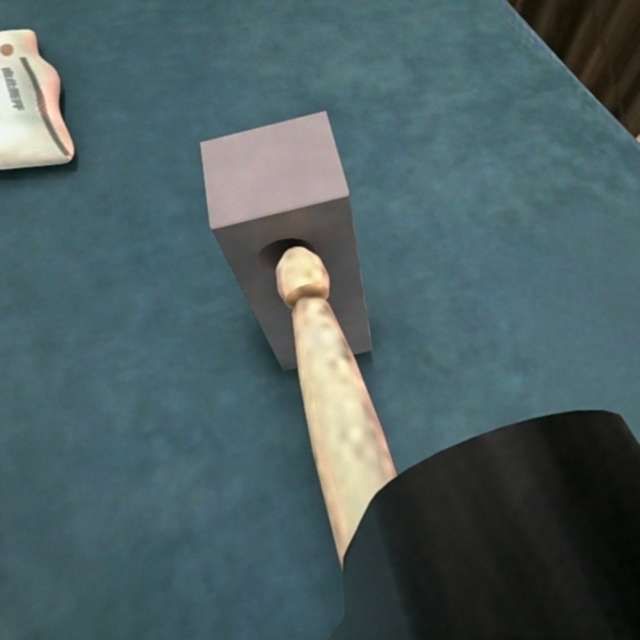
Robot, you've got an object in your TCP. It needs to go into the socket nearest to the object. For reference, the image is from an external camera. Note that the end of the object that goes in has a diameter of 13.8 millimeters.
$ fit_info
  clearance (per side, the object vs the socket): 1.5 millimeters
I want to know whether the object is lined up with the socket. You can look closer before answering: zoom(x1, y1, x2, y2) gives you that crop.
zoom(110, 130, 410, 430)
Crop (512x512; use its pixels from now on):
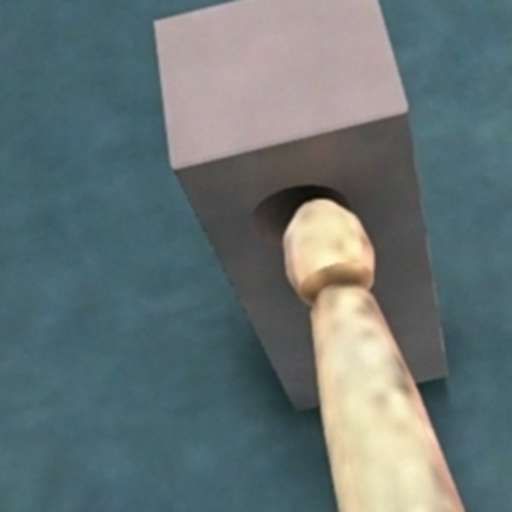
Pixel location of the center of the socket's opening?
[301, 217]
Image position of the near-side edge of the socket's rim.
[294, 186]
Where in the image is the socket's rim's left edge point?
[250, 227]
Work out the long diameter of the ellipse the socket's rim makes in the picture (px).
102 px
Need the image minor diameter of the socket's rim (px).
61 px
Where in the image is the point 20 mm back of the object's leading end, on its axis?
[342, 307]
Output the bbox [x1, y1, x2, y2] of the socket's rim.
[250, 184, 351, 247]
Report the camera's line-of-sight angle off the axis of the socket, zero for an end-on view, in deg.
54°
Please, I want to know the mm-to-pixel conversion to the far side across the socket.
3.6
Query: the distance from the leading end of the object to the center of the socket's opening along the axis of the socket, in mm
2.1 mm
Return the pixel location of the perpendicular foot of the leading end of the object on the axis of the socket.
[302, 227]
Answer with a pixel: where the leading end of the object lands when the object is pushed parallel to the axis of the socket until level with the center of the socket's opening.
[312, 195]
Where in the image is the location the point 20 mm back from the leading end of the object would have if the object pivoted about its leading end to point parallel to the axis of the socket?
[335, 310]
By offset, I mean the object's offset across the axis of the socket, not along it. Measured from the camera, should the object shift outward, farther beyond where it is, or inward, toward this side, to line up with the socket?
Outward
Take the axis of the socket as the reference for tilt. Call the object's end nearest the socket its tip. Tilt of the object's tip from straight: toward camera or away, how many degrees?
Away, 2°
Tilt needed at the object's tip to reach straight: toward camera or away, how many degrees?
Toward, 2°
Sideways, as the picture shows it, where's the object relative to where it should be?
Too far right
